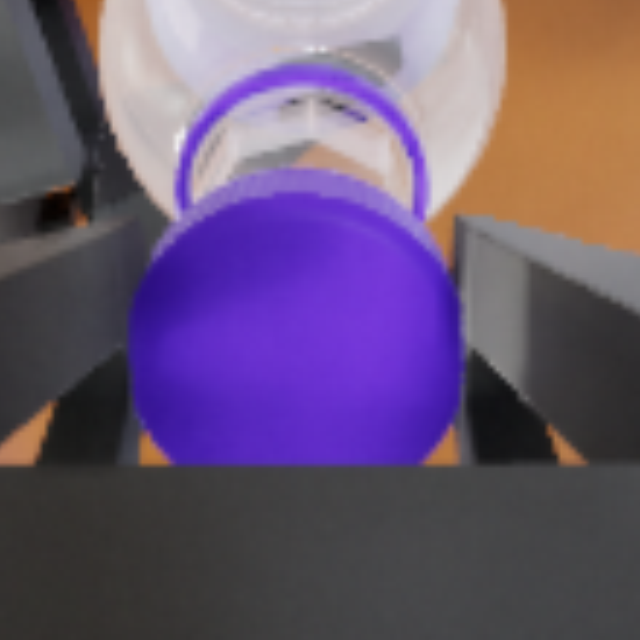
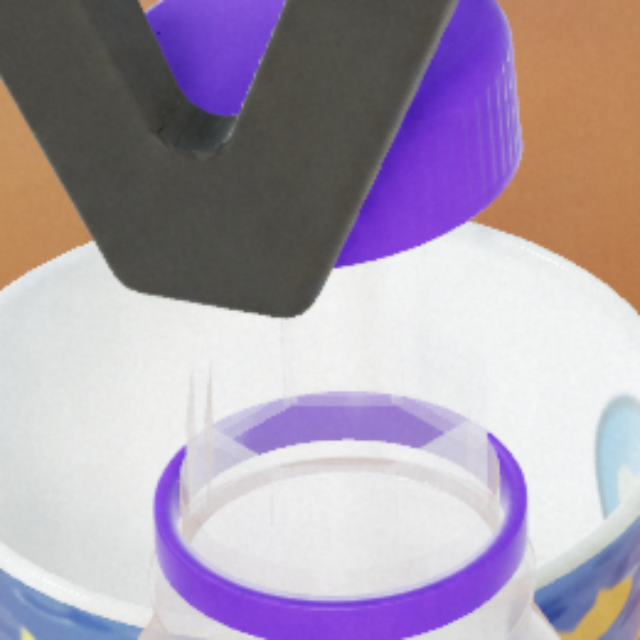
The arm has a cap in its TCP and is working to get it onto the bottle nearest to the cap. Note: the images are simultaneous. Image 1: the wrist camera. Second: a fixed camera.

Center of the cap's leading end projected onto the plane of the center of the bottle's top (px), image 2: [329, 391]
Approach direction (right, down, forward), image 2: [-0.01, 0.86, 0.51]
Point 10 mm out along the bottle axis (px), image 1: [302, 275]
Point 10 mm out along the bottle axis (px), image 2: [336, 280]
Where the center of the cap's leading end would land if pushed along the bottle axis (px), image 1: [298, 228]
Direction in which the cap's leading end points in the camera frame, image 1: [0.02, -0.31, 0.95]
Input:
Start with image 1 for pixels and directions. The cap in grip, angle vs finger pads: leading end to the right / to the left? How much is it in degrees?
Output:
0°
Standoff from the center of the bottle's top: 1.98 cm
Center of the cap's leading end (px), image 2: [324, 170]
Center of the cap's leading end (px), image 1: [297, 318]
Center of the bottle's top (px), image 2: [338, 389]
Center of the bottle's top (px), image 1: [302, 232]
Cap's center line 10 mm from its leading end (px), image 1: [296, 362]
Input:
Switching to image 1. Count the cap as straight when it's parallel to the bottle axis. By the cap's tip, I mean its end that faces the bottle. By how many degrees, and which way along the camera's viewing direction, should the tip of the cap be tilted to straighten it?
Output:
7° toward the camera
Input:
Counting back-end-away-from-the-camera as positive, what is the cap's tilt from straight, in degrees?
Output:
-7 degrees
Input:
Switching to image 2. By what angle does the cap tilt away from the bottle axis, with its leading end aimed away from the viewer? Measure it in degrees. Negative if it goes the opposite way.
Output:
-2
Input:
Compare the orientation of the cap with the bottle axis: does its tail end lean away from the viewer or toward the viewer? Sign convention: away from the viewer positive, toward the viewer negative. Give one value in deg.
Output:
+2
